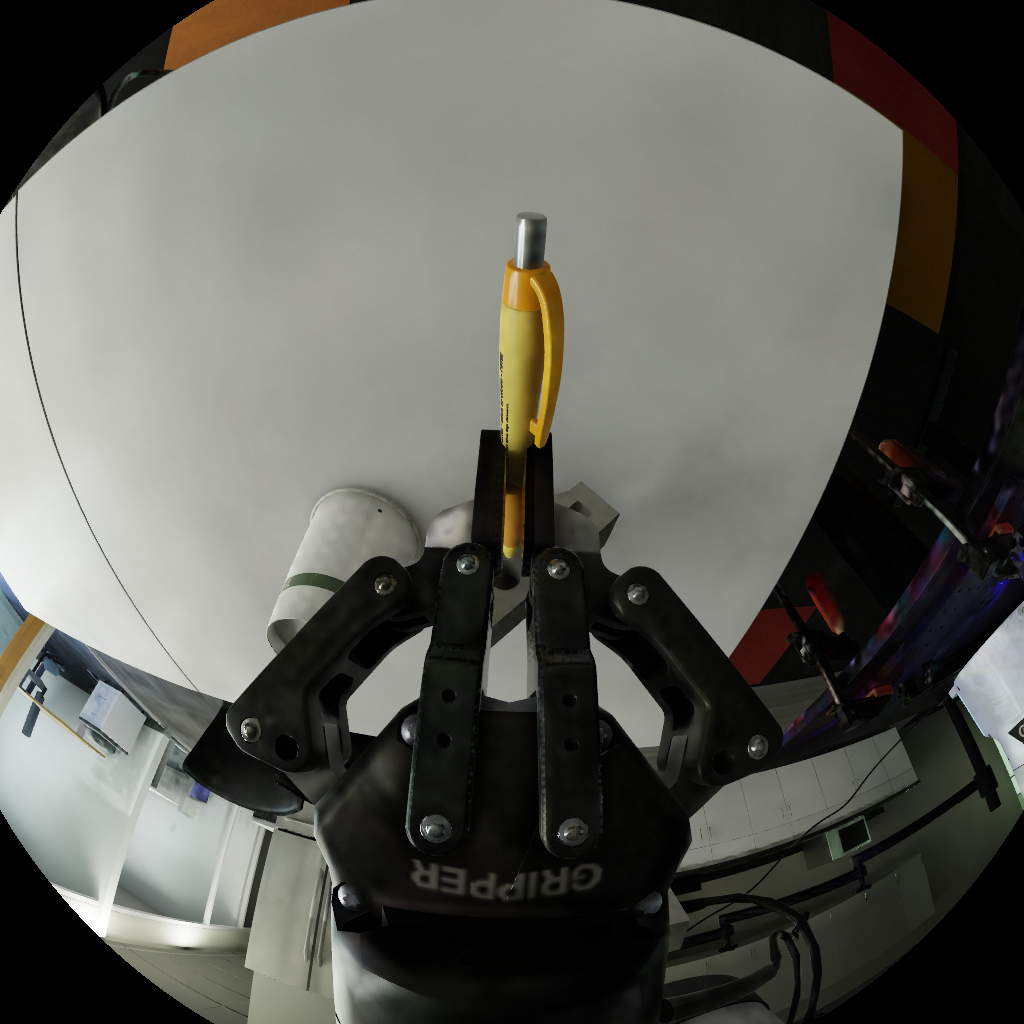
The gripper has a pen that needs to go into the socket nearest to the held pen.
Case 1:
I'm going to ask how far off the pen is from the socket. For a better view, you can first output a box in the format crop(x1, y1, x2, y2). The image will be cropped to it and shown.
crop(460, 490, 560, 590)
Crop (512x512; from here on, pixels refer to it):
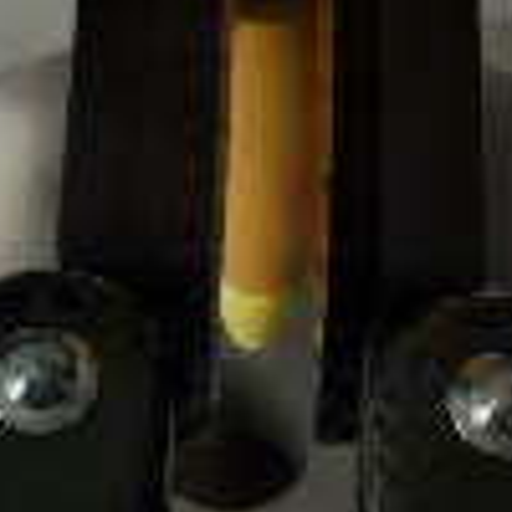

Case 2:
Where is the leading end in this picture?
(254, 329)

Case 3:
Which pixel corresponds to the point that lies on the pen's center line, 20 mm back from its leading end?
(261, 217)

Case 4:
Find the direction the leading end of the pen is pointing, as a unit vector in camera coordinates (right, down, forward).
[-0.03, 0.52, 0.85]

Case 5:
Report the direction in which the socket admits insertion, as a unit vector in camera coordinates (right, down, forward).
[-0.02, 0.52, 0.85]

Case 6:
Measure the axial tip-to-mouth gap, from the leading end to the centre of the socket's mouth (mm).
13.0

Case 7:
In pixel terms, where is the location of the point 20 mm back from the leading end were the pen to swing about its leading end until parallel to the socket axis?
(259, 218)

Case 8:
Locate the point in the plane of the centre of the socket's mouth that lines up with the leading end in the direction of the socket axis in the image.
(252, 390)

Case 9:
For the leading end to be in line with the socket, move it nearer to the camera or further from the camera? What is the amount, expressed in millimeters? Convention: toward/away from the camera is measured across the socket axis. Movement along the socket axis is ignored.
4.5 mm nearer

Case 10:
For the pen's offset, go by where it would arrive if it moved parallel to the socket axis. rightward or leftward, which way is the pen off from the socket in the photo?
rightward

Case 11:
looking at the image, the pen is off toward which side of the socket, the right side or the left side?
the right side
